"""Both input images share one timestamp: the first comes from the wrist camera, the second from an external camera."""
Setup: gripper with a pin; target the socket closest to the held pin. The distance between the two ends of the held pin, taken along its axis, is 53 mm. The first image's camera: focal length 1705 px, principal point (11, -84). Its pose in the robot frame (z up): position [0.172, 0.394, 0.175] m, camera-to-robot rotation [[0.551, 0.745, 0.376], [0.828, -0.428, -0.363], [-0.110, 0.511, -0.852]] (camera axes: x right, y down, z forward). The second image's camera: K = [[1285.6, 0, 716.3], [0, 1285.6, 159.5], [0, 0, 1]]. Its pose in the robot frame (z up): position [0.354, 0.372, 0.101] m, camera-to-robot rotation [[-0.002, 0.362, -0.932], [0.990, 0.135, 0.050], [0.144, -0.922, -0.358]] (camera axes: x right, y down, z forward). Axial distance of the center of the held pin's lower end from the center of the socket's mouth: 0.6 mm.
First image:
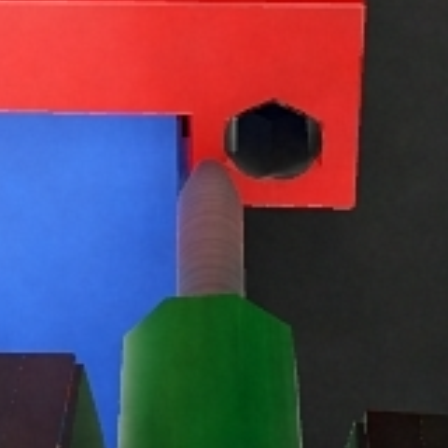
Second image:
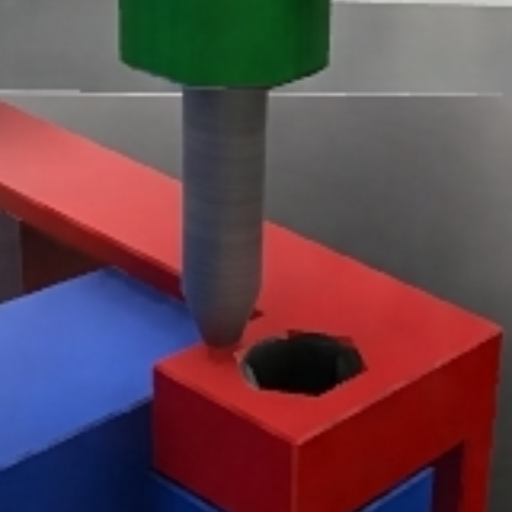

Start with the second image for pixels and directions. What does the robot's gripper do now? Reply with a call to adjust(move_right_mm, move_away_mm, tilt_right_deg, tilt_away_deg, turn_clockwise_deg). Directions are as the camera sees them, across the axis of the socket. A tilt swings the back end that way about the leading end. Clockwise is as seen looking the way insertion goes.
adjust(6.1, -2.6, 0, 1, 0)
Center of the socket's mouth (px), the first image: (272, 143)
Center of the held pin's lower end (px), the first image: (209, 168)
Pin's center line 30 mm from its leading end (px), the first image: (210, 403)
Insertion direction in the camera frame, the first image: [0.11, -0.51, 0.85]
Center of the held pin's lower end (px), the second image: (221, 341)
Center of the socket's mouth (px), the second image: (301, 361)
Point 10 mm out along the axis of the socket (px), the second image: (304, 250)
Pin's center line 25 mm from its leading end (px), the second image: (225, 47)
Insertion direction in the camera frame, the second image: [-0.14, 0.92, 0.36]
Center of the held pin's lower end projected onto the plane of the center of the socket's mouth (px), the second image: (221, 347)
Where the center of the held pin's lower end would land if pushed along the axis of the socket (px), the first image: (209, 164)
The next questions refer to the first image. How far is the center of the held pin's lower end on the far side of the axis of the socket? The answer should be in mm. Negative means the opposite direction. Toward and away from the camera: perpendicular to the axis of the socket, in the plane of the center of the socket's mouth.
3
